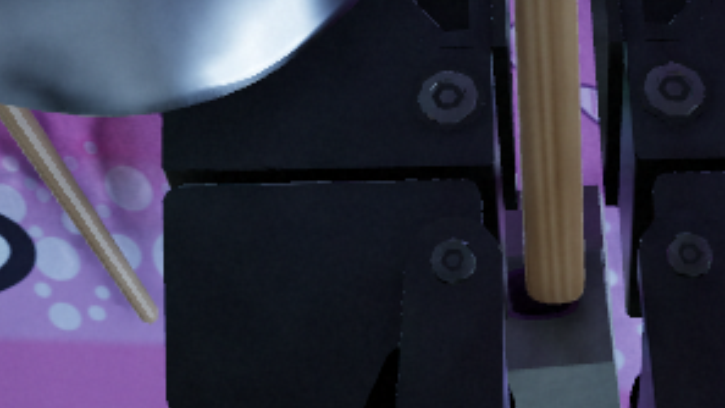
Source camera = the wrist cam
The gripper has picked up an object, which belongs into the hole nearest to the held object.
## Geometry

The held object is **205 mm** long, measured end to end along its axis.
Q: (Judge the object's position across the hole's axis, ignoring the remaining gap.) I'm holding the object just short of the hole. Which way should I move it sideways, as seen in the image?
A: Left.
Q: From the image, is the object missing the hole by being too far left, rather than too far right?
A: No
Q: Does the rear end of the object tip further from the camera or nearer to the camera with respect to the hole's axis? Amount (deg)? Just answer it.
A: further, 5°
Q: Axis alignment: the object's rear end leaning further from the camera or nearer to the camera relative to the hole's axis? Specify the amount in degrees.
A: further, 5°
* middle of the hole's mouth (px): (539, 292)
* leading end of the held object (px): (555, 291)
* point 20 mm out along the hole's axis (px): (528, 233)
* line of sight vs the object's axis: 32°
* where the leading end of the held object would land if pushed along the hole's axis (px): (555, 292)
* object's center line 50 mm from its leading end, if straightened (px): (528, 127)
